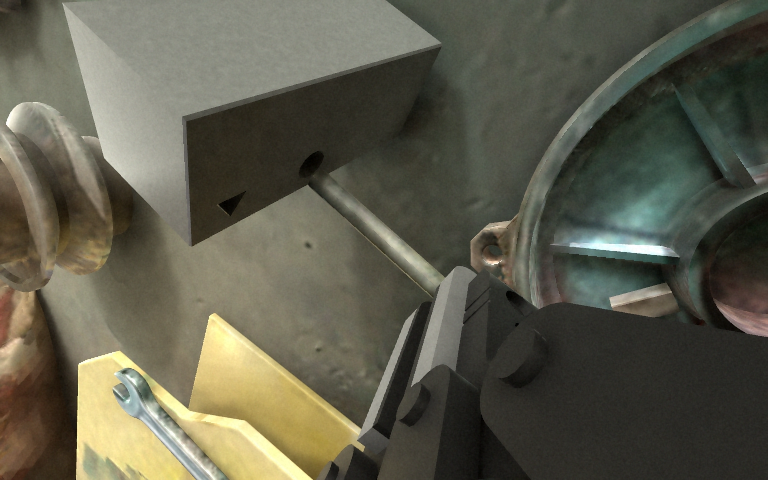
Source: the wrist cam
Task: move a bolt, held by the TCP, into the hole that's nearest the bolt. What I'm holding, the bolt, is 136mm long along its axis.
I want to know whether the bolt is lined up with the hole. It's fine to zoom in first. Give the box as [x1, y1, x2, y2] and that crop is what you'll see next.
[260, 130, 400, 270]
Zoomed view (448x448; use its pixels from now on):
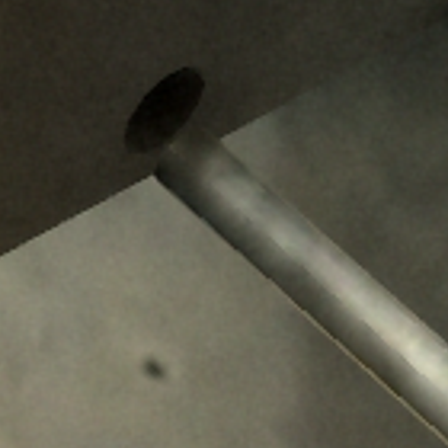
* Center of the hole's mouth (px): (164, 111)
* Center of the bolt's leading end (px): (180, 154)
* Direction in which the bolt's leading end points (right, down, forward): [-0.74, -0.66, 0.14]
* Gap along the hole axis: 1.3 mm
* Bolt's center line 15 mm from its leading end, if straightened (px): (313, 275)
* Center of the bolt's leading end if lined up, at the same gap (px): (176, 122)
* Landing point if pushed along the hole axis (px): (168, 144)

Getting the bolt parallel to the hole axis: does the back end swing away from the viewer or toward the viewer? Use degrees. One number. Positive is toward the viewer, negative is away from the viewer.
1

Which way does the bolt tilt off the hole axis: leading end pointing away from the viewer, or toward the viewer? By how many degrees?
1° toward

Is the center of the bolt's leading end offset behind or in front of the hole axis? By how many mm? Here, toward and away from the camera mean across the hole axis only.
4.6 mm behind
